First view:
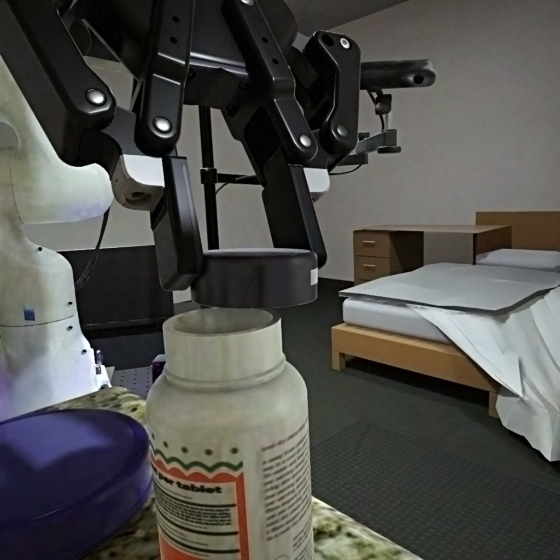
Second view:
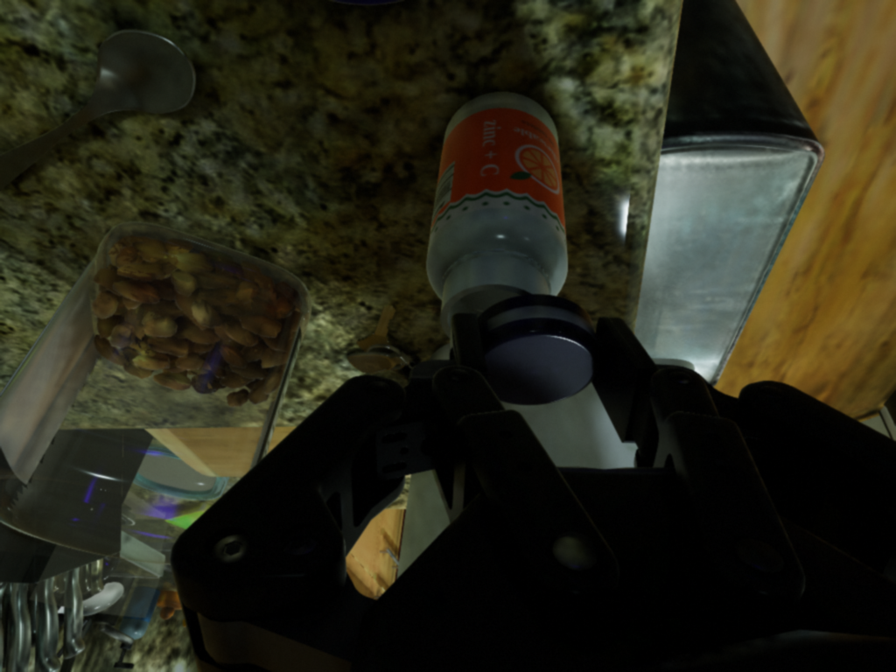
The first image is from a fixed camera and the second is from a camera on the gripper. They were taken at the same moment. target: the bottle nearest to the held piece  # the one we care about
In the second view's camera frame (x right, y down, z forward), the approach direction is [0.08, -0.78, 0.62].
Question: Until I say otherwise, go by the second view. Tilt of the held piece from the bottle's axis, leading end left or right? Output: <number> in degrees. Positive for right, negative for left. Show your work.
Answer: Leading end at [530, 335]
10 mm back along its center line: [533, 360]
If it were straight, that would be at [531, 361]
The difference has a component of 2.1 px right
At about 3.24 px/mm, that's 2.1 / 3.24 = 0.6 mm
Its rear end leans asin(0.6 / 10) = 3° that way, so its leading end points left
=> -3
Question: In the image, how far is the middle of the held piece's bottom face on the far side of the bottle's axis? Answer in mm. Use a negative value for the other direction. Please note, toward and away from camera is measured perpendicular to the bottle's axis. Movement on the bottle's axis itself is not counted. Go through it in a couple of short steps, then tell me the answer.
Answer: The second view: leading end at [530, 335], bottle at [494, 322]
The first view: leading end at [254, 297], bottle at [222, 319]
Let g be the gap along the axis, d the offset away from the second view's camera, and s the offset to the right in the second view
s ≈ 11.7 mm
In the second view it looks 4.1 mm out along the axis: 0.77 g + 0.64 d - 0.03 s = 4.1
In the first view it looks 6.0 mm out along the axis: 0.97 g - 0.21 d + 0.13 s = 6.0
Solving: g = 4.9 mm, d = 1.1 mm
=> 1.1
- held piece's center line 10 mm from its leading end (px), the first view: [254, 266]
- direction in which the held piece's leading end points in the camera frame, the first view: [0.01, 0.99, 0.12]
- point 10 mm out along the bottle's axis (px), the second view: [493, 346]
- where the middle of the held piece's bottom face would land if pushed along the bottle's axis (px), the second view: [530, 324]
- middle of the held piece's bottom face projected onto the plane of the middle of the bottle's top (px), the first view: [255, 312]
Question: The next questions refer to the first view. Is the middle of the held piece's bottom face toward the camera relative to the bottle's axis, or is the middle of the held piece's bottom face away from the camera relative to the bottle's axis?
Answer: away
